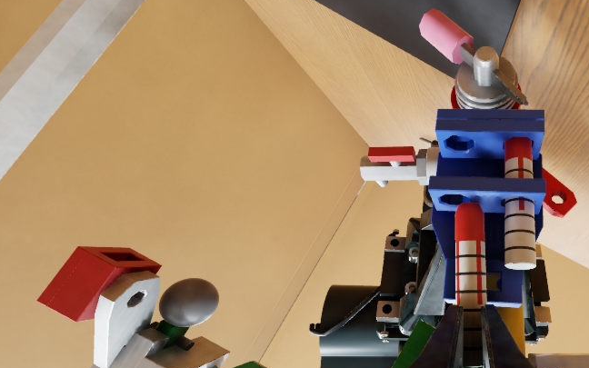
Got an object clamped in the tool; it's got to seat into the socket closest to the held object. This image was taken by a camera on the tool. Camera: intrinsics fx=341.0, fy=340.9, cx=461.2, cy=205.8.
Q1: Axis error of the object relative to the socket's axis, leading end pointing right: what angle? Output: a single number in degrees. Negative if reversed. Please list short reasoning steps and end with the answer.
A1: Leading end at (469, 204)
30 mm back along its center line: (471, 304)
If it were straight, that would be at (464, 303)
The difference has a component of 7.6 px right
At about 3.5 px/mm, that's 7.6 / 3.5 = 2.2 mm
Its back end leans asin(2.2 / 30) = 4° that way, so its leading end points left
Answer: -4

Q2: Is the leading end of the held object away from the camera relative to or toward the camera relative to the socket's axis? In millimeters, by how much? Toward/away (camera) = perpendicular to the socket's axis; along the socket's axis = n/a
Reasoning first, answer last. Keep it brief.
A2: Leading end at (469, 204), socket at (455, 200)
Gap along the axis ≈ 1.9 mm
Pushed straight in, it lands at (469, 199)
Its miss has a component of 2.4 px toward the camera
Scale that way ≈ 1.2 px/mm
Offset = 2.4 / 1.2 = 2.0 mm
Answer: Toward, 2.0 mm

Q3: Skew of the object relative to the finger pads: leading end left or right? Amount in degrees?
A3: 0°

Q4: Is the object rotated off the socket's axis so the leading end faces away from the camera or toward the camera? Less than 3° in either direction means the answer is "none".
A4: Toward
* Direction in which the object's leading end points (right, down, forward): [-0.01, -0.97, 0.26]
